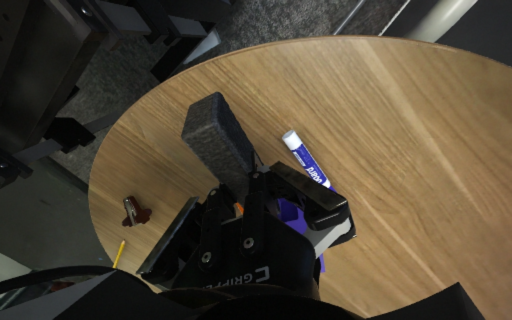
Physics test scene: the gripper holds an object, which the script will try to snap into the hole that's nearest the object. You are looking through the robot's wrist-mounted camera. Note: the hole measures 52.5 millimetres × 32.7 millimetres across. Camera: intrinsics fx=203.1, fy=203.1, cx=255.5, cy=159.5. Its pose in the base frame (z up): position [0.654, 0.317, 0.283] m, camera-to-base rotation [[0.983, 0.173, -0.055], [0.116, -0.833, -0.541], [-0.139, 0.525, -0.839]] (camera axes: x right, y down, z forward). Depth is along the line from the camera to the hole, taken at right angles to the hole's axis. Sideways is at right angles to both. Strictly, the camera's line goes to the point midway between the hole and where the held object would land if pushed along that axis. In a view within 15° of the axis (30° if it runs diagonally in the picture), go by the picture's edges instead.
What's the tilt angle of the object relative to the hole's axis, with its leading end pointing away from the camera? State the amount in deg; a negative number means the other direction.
0
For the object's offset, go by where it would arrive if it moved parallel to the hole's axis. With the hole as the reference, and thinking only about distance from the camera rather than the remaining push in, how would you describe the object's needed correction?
Further from the camera
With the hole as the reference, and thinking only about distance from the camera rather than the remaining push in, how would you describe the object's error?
Closer to the camera than the target
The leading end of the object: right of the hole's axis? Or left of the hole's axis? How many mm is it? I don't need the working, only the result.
left, 16.3 mm
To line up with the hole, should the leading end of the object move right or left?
right
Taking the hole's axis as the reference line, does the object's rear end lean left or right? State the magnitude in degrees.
right, 1 degree
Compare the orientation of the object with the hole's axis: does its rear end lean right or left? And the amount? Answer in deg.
right, 1 degree
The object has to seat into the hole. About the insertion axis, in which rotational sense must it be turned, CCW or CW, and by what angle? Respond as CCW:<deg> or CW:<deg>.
CW:10
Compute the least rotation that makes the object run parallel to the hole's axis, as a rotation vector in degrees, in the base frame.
[1, 0, 1]
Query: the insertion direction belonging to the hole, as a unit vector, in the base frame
[0.50, -0.83, -0.25]
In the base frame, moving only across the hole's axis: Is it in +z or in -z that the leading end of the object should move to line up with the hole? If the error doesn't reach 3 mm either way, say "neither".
-z
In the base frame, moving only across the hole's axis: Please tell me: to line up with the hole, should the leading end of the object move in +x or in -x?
+x
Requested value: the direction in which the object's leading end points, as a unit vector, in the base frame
[0.48, -0.84, -0.24]
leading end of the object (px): [265, 199]
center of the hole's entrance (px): [283, 202]
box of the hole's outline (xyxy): [270, 182, 298, 224]
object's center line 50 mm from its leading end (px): [245, 172]
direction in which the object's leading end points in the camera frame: [0.41, 0.66, 0.63]
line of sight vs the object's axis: 40 degrees
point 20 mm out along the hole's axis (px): [277, 193]
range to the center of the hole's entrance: 25.9 cm
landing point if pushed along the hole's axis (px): [274, 211]
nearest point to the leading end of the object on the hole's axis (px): [275, 190]
